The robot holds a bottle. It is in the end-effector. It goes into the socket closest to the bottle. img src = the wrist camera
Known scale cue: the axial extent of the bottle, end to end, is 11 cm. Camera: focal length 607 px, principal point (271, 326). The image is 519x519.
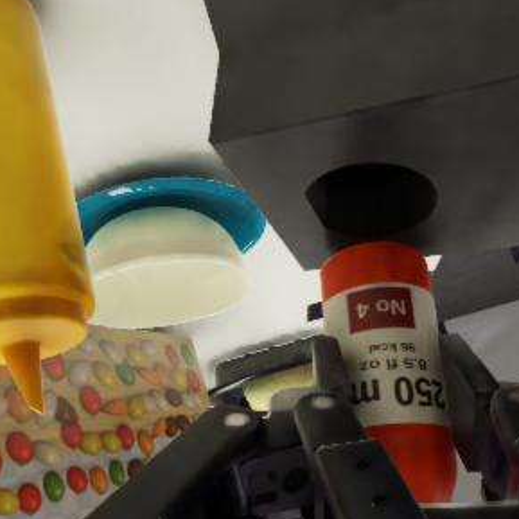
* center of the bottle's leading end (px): (371, 264)
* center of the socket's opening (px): (369, 203)
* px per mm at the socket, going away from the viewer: 2.0
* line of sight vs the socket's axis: 57.0°
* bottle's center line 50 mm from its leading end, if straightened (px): (370, 427)
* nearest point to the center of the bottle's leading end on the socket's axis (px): (368, 223)
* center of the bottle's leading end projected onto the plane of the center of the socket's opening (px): (371, 246)
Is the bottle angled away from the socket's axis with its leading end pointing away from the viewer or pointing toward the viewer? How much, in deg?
away, 1.3°
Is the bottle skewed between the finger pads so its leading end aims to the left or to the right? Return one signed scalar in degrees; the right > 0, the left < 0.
-1.2
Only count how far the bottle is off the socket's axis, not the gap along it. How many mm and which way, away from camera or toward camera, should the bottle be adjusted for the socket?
24.1 mm toward the camera.
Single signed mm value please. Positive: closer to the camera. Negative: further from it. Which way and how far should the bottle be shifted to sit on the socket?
24.1
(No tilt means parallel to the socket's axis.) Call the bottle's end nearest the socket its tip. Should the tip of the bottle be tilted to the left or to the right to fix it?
The tip should be tilted to the right.
